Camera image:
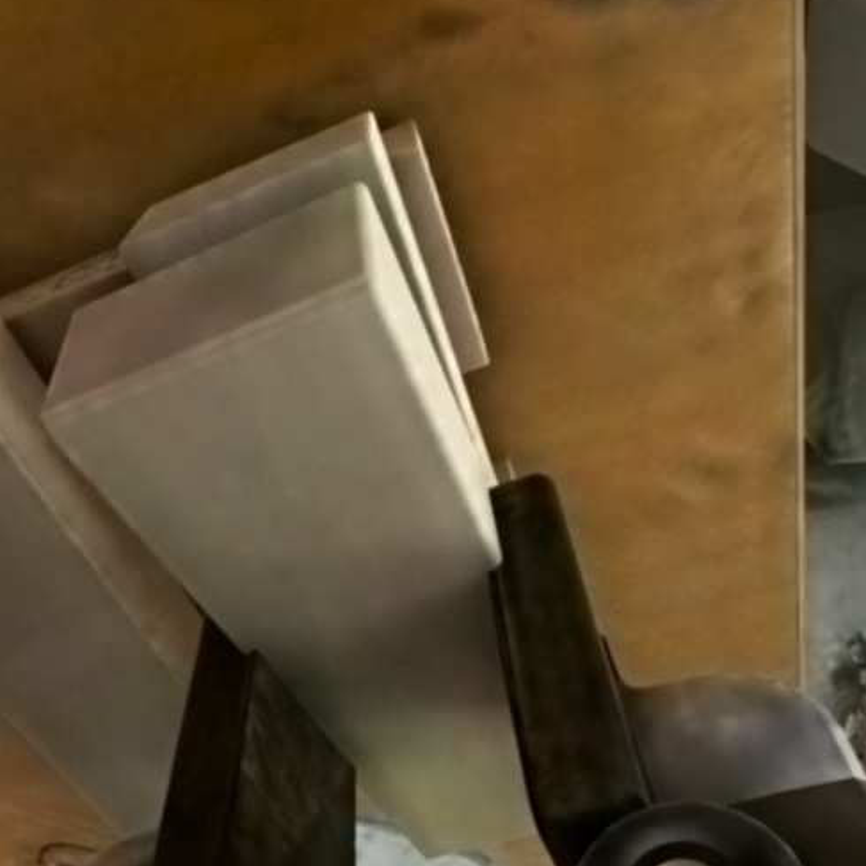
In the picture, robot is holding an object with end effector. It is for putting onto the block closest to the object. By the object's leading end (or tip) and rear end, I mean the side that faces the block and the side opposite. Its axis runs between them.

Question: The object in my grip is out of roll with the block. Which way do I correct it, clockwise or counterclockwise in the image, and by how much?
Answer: Clockwise, by 2°.
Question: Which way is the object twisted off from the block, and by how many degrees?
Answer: Counterclockwise, 2°
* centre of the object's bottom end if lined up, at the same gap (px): [392, 572]
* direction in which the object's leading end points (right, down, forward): [-0.08, -0.75, 0.66]
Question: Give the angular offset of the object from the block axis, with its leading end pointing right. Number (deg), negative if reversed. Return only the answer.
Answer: -3
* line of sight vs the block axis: 33 deg
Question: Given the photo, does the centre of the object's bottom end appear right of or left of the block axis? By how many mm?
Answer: right, 1 mm
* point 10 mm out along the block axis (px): [393, 588]
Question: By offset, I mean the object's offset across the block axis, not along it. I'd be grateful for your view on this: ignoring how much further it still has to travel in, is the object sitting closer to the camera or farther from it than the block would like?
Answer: closer
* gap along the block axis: 7 mm
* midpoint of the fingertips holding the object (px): [405, 595]
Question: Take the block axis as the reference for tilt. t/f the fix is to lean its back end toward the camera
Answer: true
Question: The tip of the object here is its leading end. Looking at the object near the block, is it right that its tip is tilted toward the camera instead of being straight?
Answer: Yes
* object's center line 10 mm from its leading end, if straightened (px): [400, 628]
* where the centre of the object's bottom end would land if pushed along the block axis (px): [396, 530]
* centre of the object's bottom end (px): [397, 567]
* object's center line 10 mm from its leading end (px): [406, 641]
